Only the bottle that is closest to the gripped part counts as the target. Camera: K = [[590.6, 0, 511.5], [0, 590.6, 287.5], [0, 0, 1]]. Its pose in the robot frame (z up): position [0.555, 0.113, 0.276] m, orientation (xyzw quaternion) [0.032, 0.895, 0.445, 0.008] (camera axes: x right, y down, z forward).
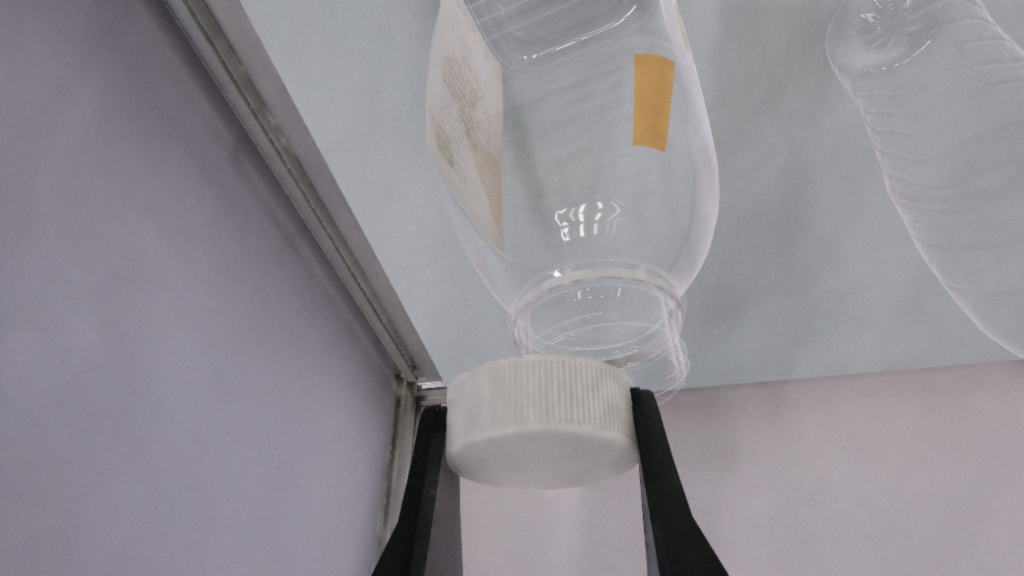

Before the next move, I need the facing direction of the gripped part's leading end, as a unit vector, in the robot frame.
[-0.01, -0.06, -1.00]
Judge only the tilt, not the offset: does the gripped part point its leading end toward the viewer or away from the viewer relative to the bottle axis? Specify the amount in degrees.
3 deg toward
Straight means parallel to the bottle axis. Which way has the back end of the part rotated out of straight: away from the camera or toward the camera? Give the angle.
Away from the camera, 3°
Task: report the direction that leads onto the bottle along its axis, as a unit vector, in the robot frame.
[0.00, 0.00, -1.00]
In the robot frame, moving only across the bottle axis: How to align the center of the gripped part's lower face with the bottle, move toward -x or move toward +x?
-x
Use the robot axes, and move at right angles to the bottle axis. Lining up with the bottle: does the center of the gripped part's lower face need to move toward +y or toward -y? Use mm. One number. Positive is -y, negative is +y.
0
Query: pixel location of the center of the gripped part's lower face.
(540, 396)
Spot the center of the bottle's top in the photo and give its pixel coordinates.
(603, 385)
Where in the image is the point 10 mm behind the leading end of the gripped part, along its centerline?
(541, 438)
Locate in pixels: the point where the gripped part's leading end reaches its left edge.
(448, 401)
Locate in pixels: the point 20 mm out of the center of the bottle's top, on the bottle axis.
(614, 470)
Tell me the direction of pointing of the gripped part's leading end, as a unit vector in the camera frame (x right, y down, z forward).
[-0.01, -0.83, 0.56]
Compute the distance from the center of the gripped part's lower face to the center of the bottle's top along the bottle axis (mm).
2
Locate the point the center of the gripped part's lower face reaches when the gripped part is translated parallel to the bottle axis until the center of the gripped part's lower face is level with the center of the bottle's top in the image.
(540, 387)
